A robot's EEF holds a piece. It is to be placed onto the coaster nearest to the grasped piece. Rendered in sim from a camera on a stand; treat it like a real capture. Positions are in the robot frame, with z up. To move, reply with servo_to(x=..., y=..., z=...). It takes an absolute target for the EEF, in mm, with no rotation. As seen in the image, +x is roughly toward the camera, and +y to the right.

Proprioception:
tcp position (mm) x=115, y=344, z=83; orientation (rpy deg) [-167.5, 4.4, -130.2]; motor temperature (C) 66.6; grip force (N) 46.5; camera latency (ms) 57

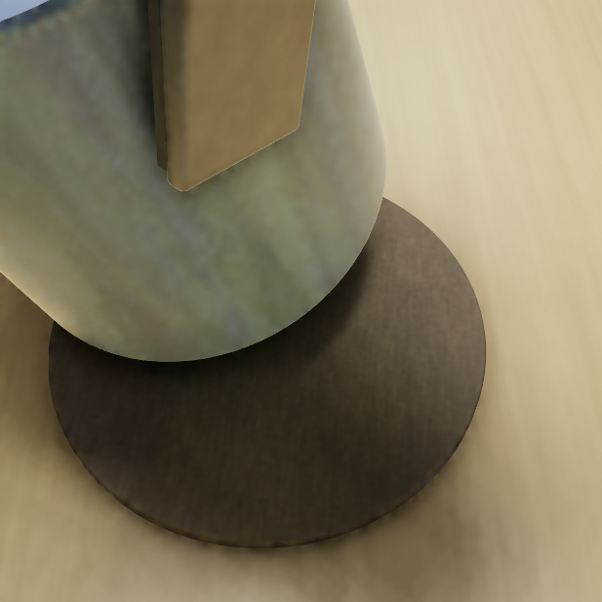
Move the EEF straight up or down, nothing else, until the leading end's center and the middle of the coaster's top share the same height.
servo_to(x=115, y=344, z=64)
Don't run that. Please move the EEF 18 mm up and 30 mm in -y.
servo_to(x=115, y=314, z=101)
